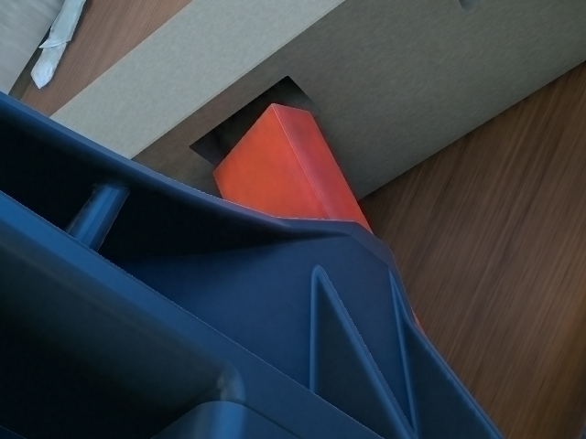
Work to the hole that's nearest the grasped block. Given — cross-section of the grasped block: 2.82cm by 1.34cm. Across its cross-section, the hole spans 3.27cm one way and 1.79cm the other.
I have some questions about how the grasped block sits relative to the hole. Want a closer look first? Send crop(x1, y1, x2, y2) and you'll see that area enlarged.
crop(110, 0, 350, 240)
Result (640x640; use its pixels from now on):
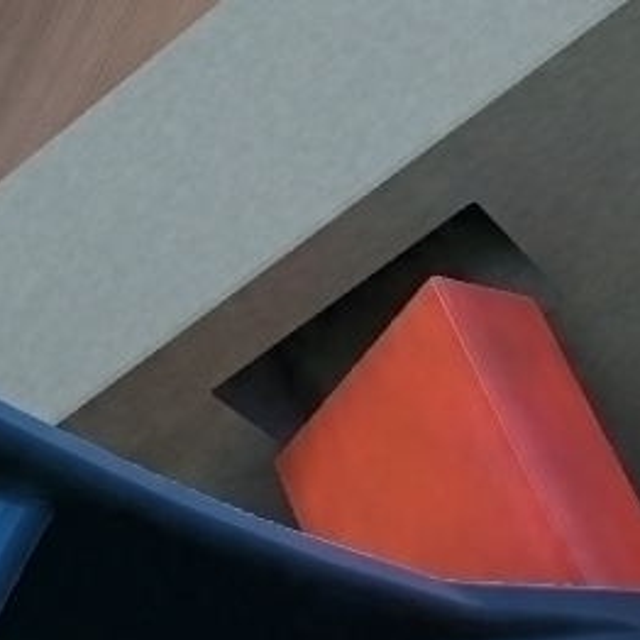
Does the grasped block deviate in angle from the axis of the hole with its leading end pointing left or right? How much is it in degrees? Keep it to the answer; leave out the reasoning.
left, 4°
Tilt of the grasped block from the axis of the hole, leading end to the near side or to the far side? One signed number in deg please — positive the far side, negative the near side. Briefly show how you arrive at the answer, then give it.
Leading end at (399, 380)
20 mm back along its center line: (475, 546)
If it were straight, that would be at (456, 534)
The difference has a component of 19.9 px to the far side
At about 6.36 px/mm, that's 19.9 / 6.36 = 3.1 mm
Its rear end leans asin(3.1 / 20) = 9° that way, so its leading end points to the near side
Answer: -9
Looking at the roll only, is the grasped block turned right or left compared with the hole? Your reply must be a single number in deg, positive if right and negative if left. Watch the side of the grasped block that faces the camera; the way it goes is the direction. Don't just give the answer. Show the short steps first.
Across its leading end, its midline runs from (323, 467) to (484, 283)
Matched to the hole, that would run from (289, 457) to (516, 298)
So it's rolled about 21° left
Answer: -21
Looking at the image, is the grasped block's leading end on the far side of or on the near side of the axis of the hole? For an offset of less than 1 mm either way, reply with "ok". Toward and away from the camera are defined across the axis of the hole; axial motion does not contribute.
ok
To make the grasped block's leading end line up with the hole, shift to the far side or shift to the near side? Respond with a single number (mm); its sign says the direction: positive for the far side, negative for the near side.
0.3
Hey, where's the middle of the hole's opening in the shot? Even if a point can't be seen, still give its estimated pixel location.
(389, 344)
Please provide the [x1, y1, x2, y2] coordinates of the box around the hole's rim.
[208, 199, 566, 469]
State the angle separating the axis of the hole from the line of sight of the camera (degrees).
47°
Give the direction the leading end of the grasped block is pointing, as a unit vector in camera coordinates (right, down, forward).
[-0.38, -0.83, 0.42]
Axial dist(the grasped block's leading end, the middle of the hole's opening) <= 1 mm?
no
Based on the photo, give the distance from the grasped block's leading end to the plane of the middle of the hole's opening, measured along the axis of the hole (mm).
5.2 mm
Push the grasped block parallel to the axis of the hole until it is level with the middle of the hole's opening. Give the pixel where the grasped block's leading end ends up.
(386, 343)
